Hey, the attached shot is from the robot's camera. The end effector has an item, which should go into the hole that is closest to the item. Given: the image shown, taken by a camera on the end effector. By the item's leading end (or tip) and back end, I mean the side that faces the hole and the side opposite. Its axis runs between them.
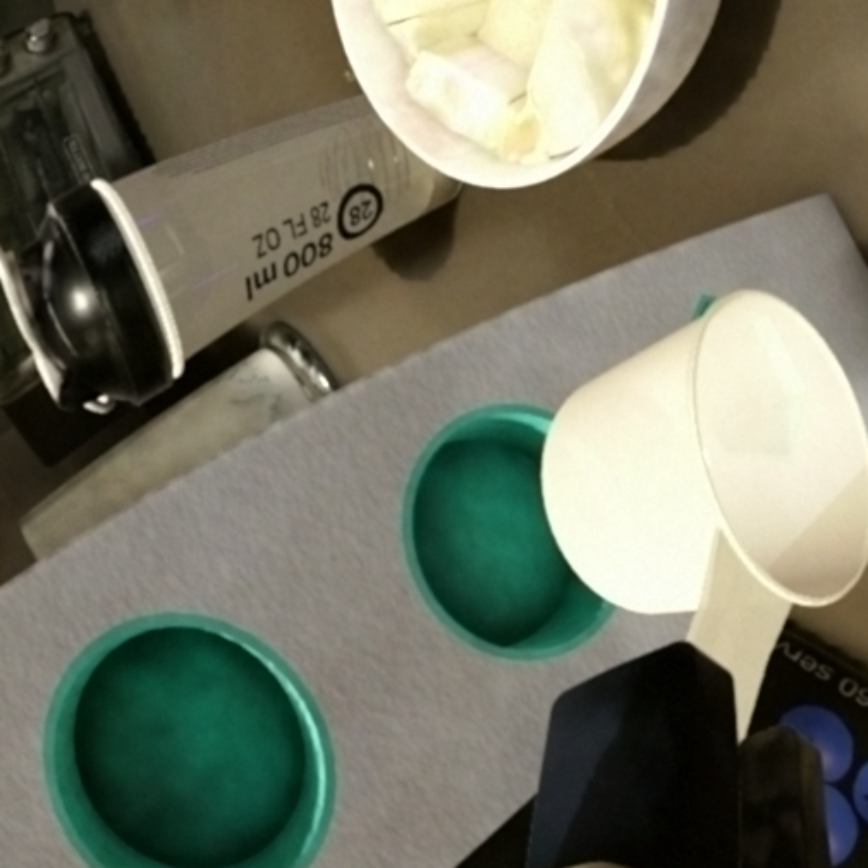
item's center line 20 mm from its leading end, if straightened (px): (704, 471)
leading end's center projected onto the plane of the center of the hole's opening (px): (581, 510)
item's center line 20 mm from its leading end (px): (716, 468)

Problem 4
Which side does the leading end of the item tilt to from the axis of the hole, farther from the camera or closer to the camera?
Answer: closer

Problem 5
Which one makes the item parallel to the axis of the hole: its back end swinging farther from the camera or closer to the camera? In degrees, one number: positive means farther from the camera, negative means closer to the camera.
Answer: -8.8
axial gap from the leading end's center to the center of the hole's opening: 18.9 mm
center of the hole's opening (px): (526, 529)
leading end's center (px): (633, 494)

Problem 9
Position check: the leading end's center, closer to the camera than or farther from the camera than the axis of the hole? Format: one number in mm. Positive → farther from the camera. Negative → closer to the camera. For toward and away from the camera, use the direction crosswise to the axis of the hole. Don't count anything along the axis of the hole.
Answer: 13.5

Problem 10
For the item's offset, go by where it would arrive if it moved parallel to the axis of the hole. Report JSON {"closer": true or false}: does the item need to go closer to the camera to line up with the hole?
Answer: {"closer": true}
